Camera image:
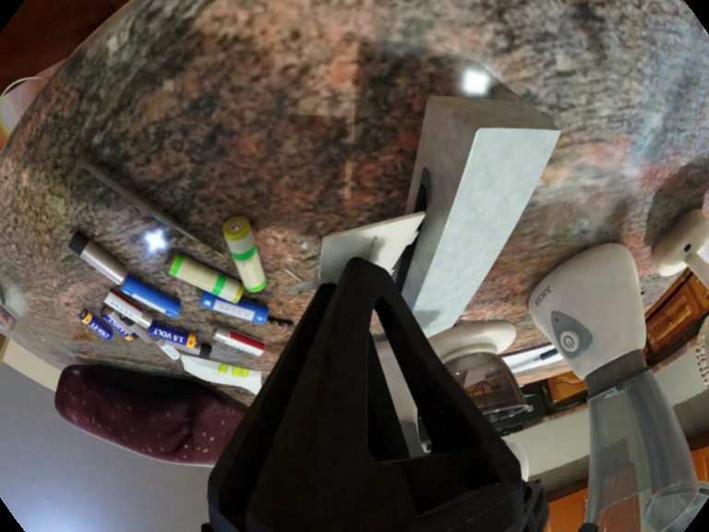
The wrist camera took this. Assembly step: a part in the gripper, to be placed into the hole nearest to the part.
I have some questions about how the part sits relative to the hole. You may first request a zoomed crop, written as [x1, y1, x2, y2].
[230, 90, 480, 340]
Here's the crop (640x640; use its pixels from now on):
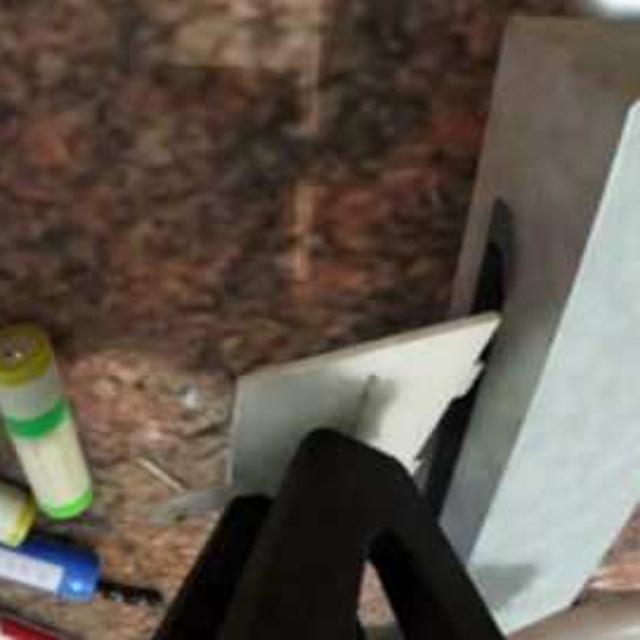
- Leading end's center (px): [441, 427]
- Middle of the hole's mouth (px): [456, 417]
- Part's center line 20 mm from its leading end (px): [317, 466]
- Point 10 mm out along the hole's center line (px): [395, 436]
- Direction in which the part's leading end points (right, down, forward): [0.91, -0.28, 0.30]
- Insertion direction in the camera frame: [0.92, -0.27, 0.28]
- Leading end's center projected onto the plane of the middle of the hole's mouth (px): [450, 424]
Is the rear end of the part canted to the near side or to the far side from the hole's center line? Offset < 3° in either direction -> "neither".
neither
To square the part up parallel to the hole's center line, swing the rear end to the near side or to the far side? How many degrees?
1° to the far side
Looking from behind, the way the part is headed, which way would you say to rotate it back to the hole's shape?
Counterclockwise.
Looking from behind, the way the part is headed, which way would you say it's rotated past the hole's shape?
Clockwise.
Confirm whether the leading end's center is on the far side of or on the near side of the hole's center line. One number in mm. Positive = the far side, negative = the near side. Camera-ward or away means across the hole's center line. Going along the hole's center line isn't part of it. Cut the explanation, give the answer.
2.6
